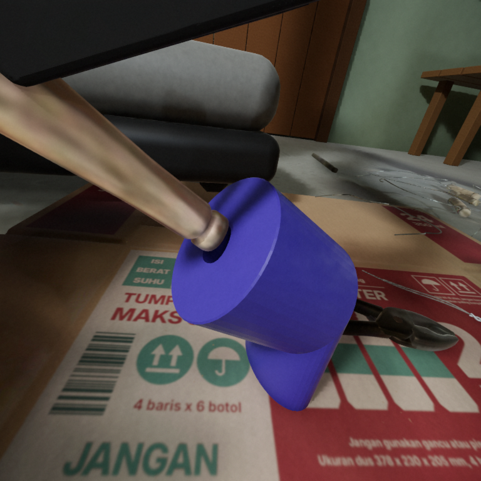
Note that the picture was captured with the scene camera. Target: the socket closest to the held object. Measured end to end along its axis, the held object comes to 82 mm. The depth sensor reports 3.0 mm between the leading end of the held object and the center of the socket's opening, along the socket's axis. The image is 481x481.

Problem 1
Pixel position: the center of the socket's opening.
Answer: (216, 243)
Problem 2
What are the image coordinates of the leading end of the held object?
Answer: (214, 233)
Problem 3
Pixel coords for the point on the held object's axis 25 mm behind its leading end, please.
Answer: (160, 195)
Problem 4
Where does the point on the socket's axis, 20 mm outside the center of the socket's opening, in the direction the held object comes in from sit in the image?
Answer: (171, 217)
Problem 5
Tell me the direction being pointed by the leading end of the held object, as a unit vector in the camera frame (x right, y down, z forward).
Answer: [0.59, 0.45, 0.67]
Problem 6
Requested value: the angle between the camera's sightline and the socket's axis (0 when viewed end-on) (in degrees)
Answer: 60.1
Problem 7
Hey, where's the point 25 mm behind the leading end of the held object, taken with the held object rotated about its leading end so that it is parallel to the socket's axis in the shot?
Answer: (154, 198)
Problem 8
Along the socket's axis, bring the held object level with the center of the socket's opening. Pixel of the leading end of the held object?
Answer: (220, 237)
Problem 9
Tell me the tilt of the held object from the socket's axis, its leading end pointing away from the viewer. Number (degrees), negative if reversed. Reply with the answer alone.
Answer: 7.8
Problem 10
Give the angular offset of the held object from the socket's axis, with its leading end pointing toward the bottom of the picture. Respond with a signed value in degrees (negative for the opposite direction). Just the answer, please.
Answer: 3.4
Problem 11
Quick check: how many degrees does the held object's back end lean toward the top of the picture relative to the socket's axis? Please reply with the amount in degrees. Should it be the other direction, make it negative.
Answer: 3.4
